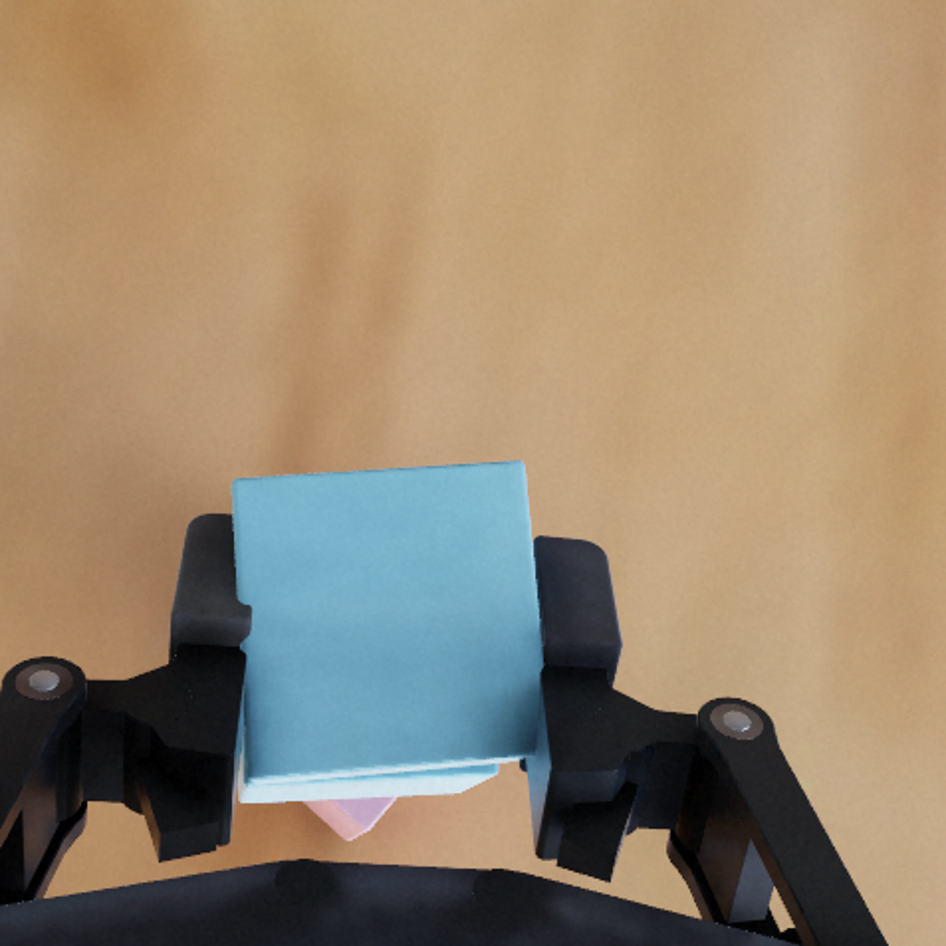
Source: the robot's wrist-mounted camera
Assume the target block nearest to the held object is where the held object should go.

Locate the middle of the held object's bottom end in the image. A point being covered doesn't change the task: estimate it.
[374, 643]
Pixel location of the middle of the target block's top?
[369, 652]
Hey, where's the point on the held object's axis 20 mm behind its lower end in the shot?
[384, 625]
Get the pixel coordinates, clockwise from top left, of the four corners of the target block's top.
[239, 531], [486, 526], [501, 775], [243, 787]
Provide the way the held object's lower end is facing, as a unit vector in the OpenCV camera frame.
[-0.13, 0.23, 0.96]
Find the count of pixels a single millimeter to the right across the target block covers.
8.3
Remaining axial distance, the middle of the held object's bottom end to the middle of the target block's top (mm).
Hard to tell when looking along the axis: roughly 1 to 22 mm. A side view would help.
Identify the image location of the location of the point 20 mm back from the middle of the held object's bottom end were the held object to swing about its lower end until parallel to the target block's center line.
[392, 613]
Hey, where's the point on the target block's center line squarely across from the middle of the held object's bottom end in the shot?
[373, 646]
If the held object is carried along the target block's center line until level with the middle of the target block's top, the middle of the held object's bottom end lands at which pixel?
[370, 649]
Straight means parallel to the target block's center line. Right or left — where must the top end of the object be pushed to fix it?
It must be pushed to the right.
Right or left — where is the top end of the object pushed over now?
It is pushed over to the left.
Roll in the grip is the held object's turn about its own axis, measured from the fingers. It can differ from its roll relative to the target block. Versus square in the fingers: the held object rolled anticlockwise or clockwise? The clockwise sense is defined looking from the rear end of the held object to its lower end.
Anticlockwise
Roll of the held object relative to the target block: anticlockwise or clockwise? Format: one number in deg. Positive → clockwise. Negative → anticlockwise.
-2
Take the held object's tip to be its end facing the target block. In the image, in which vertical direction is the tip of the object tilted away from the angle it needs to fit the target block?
Up
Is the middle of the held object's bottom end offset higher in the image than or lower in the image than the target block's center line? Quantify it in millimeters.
0.3 mm higher
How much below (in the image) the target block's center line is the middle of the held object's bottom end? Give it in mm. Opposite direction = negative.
-0.3
